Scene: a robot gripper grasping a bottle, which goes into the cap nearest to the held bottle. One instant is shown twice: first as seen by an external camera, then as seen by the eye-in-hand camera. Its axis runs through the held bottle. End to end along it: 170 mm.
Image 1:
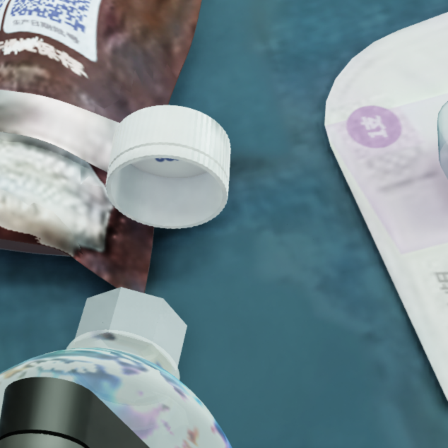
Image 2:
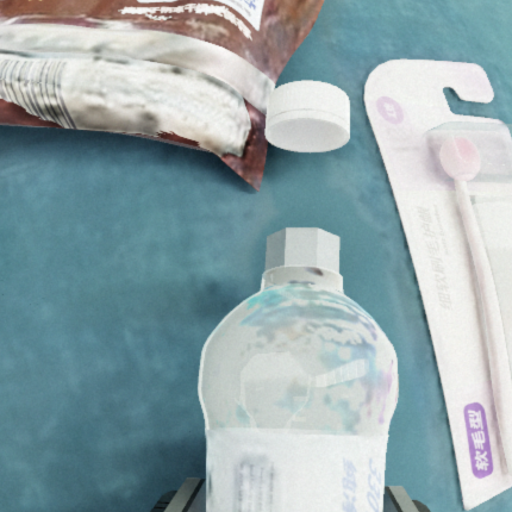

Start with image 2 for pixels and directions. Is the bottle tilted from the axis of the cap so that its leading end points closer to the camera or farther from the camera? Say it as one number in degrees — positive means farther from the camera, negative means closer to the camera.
10
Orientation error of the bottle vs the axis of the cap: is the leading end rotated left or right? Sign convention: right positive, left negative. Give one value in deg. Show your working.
Leading end at (303, 241)
50 mm back along its center line: (298, 392)
If it were straight, that would be at (299, 392)
The difference has a component of 1.4 px left
At about 3.12 px/mm, that's 1.4 / 3.12 = 0.4 mm
Its back end leans asin(0.4 / 50) = 0° that way
Answer: 0
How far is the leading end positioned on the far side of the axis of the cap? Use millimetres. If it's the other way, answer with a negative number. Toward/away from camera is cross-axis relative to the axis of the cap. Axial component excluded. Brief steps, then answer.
Image 2: leading end at (303, 241), cap at (307, 136)
Image 1: leading end at (133, 325), cap at (166, 193)
Let g be the gap along the axis, d the offset away from image 2's camera, and s the offset to the right in image 2
s ≈ 0.1 mm
In image 2 it looks 35.1 mm out along the axis: 0.9 g + 0.44 d = 35.1
In image 1 it looks -4.1 mm across the axis (right is positive): 0.58 d + 0.81 s = -4.1
Solving: g = 42.5 mm, d = -7.2 mm
Answer: -7.2
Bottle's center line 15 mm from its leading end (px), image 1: (119, 376)
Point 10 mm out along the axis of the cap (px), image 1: (162, 225)
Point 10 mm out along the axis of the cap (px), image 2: (306, 160)
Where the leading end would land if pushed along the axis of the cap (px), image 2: (307, 128)
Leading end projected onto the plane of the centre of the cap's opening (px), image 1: (151, 176)
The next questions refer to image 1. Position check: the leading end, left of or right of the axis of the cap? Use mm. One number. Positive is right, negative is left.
-4.1
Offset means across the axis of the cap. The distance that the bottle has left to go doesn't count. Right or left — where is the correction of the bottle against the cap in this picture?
Right
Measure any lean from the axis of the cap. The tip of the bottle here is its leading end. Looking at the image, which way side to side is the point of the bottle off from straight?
Right
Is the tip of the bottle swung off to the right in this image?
Yes.
